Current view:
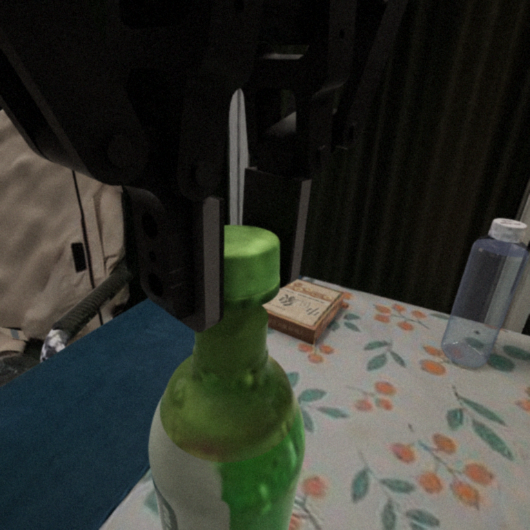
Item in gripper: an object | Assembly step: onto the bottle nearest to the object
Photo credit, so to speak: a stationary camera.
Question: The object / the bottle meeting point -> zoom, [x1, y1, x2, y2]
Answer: [110, 210, 300, 400]
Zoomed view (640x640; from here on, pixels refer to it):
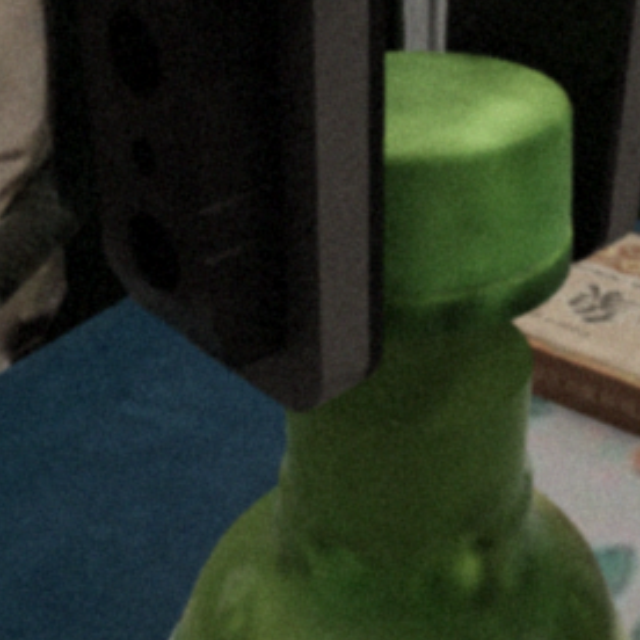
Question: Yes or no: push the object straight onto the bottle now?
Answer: No. Swing the object's back end 2° to the right and 3° toward the viewer, pivoting on its lower end. Shift the object 2 mm away from the viewer. Then push it straight on.
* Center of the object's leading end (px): (413, 260)
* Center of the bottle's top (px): (410, 352)
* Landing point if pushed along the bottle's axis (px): (412, 363)
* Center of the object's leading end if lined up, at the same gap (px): (411, 250)
